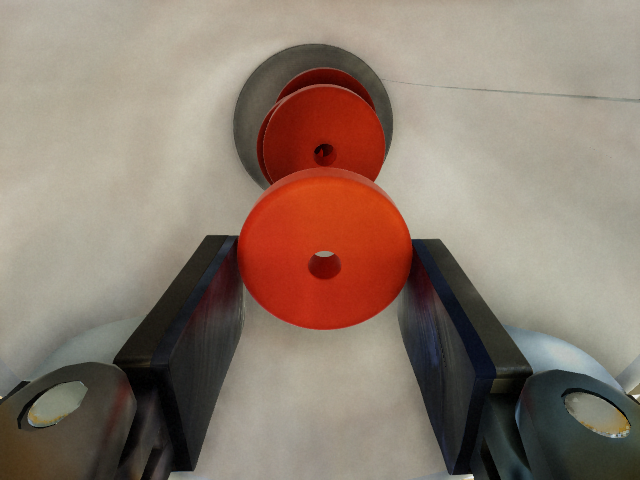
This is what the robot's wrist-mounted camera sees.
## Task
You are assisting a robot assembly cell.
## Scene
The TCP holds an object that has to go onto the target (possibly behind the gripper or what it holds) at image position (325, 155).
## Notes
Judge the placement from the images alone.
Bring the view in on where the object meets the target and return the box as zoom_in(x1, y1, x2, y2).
zoom_in(130, 0, 470, 340)
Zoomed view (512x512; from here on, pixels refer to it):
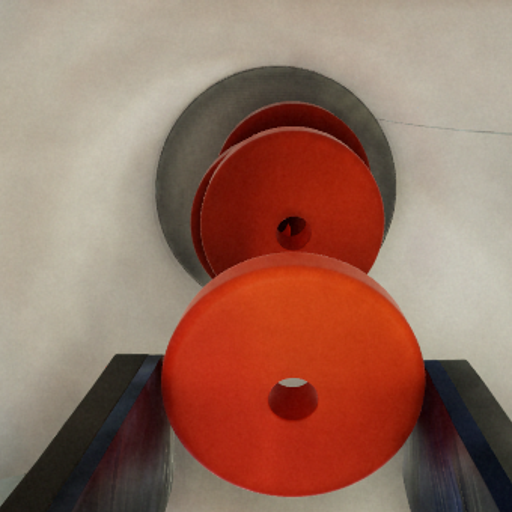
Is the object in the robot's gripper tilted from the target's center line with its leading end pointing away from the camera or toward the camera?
Away
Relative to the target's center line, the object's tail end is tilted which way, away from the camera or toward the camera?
Toward
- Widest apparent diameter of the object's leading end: 238 px
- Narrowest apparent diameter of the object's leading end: 211 px
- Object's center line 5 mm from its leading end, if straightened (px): (294, 385)
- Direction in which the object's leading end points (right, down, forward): [0.00, -0.45, 0.89]
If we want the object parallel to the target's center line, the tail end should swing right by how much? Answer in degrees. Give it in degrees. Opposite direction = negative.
+2
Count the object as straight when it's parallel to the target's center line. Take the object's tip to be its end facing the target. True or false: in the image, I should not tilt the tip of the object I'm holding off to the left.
False
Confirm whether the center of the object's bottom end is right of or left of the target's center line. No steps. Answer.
Left
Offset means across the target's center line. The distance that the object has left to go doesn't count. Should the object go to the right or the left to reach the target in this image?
The right
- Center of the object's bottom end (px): (292, 367)
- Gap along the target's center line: 32 mm
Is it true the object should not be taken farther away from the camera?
Yes
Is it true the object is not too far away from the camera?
No
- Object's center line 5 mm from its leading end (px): (292, 382)
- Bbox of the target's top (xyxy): [201, 134, 384, 316]
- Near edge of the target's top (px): (278, 134)
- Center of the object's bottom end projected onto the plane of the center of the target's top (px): (282, 287)
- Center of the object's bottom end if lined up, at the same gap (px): (308, 300)
